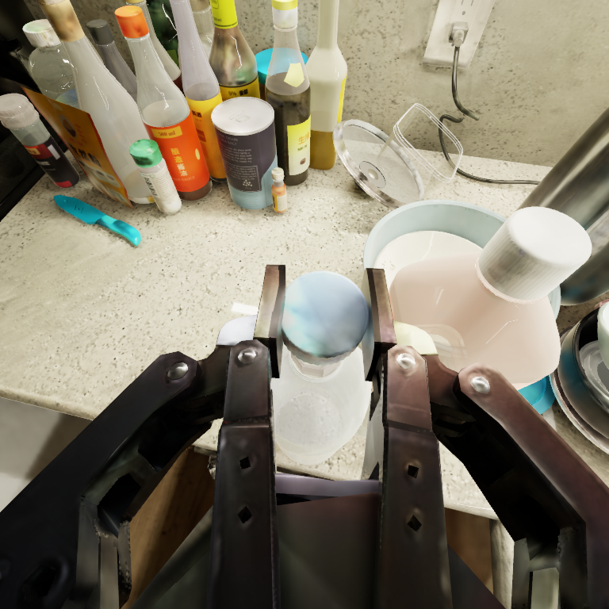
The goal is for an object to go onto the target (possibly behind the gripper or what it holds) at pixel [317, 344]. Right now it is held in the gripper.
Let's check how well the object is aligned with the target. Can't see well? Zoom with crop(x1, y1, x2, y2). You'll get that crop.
crop(230, 270, 410, 450)
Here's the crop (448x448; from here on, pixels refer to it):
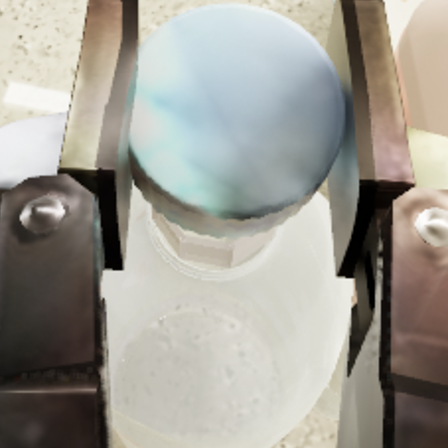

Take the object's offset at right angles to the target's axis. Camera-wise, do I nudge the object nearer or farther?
farther

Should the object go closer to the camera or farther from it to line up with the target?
Farther

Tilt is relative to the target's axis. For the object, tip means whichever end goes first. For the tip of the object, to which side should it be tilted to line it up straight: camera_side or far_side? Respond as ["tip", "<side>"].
["tip", "camera_side"]

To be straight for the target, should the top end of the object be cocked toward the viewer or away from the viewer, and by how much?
Away from the viewer, 9.3°

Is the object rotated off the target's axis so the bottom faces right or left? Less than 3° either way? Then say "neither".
neither

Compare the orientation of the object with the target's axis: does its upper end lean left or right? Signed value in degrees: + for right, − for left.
1.2

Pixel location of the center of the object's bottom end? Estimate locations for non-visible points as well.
(226, 134)

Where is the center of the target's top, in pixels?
(217, 185)

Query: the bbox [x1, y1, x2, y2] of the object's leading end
[122, 39, 330, 239]

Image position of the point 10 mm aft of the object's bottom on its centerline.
(230, 114)

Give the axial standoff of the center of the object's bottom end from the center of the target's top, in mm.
36.0 mm

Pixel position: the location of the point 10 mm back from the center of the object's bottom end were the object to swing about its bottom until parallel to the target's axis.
(229, 103)

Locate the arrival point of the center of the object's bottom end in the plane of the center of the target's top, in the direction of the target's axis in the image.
(216, 216)
